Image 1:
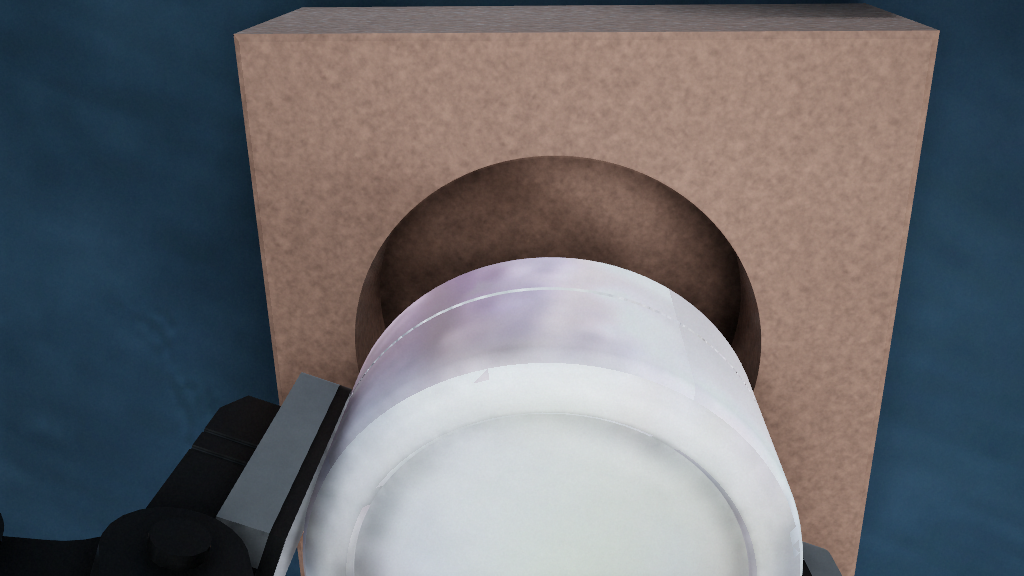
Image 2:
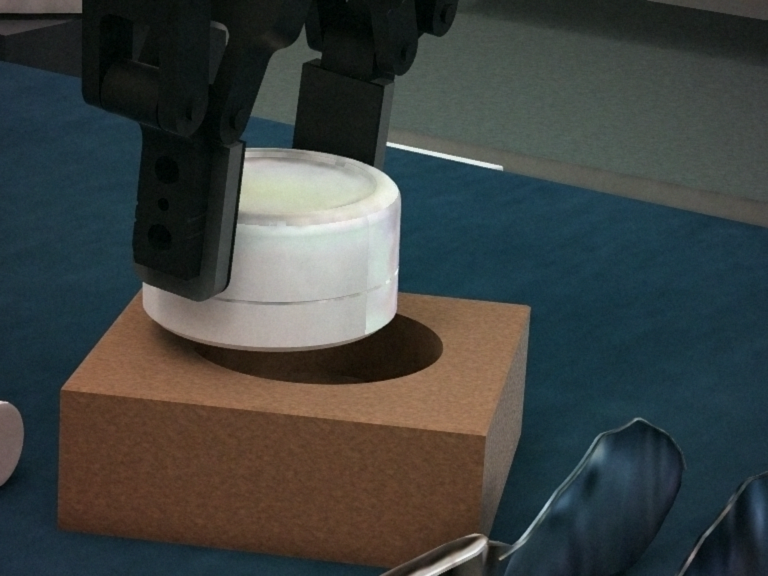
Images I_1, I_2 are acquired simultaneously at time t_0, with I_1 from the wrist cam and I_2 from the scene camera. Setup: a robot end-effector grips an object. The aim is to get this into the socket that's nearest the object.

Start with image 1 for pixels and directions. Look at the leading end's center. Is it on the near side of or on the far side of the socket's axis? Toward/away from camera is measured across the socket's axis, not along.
Far side

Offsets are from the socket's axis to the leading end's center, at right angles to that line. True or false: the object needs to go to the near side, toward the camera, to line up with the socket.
True

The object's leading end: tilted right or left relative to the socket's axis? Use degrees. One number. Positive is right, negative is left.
-1

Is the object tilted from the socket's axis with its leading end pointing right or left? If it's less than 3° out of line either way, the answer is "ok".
ok

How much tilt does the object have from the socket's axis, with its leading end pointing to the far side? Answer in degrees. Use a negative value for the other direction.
-1
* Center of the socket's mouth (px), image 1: x=555, y=353
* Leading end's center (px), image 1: x=551, y=440
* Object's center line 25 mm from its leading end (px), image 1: x=549, y=552
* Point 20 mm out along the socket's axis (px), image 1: x=550, y=422
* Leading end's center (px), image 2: x=269, y=310
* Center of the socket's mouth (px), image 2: x=315, y=340
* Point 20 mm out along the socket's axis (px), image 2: x=319, y=259
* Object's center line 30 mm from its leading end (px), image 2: x=272, y=187
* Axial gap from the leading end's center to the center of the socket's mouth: 6.2 mm
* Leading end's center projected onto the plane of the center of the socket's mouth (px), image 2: x=268, y=334
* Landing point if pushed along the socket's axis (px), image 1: x=552, y=419

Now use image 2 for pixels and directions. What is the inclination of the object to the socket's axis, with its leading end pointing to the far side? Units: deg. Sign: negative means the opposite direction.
+1
